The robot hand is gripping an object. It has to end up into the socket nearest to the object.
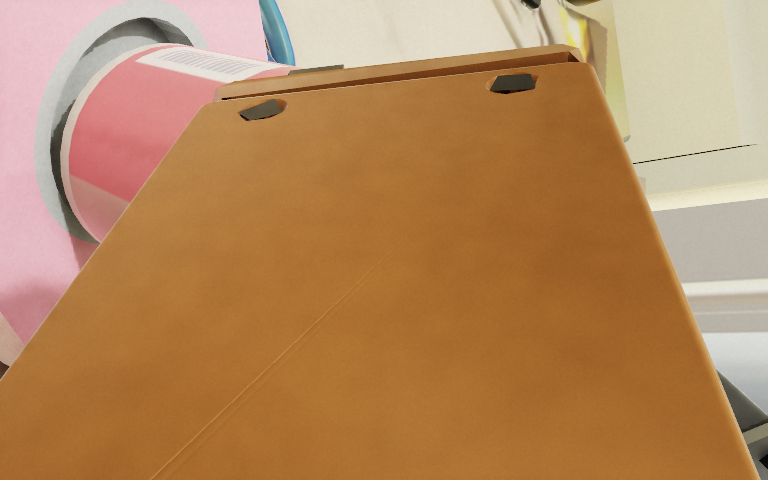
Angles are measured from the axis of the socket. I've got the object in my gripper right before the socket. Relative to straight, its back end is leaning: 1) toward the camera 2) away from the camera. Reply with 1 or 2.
1
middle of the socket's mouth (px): (137, 126)
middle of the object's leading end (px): (168, 154)
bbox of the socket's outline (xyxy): [49, 17, 205, 227]
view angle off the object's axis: 33.9°
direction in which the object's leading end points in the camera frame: [-0.74, -0.28, 0.62]
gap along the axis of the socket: 17.1 mm
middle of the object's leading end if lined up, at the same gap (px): (174, 140)
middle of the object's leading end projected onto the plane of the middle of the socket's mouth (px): (132, 141)
